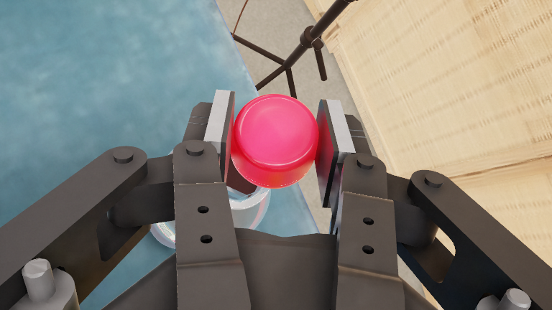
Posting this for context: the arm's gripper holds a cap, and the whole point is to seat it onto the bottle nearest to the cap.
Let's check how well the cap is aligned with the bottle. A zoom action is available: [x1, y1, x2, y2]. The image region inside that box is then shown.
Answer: [170, 60, 350, 240]
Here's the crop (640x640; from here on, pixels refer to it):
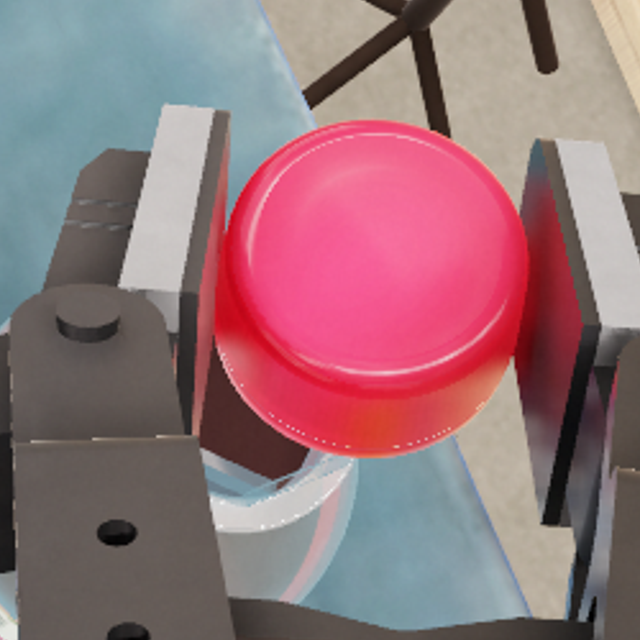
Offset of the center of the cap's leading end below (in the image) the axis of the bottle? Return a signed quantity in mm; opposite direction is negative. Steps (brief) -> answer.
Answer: Leading end at (364, 315), bottle at (273, 372)
Gap along the axis ≈ 10.3 mm
Pushed straight on, it lands at (337, 334)
Its miss has a component of 41.8 px toward the top of the picture
Scale that way ≈ 8.89 px/mm
Offset = 41.8 / 8.89 = 4.7 mm
Answer: -4.7
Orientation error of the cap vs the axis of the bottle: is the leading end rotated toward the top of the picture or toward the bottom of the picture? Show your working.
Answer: Leading end at (364, 315)
10 mm back along its center line: (372, 277)
If it were straight, that would be at (393, 294)
The difference has a component of 16.8 px toward the top of the picture
At about 9.76 px/mm, that's 16.8 / 9.76 = 1.7 mm
Its rear end leans asin(1.7 / 10) = 10° that way, so its leading end points toward the bottom of the picture
Answer: down
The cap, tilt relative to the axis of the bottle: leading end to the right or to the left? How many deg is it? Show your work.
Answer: Leading end at (364, 315)
10 mm back along its center line: (372, 277)
If it were straight, that would be at (393, 294)
The difference has a component of 19.6 px to the left
At about 9.6 px/mm, that's 19.6 / 9.6 = 2.0 mm
Its rear end leans asin(2.0 / 10) = 12° that way, so its leading end points to the right
Answer: right, 12°
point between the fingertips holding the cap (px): (374, 234)
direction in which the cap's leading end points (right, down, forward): [-0.09, 0.37, 0.92]
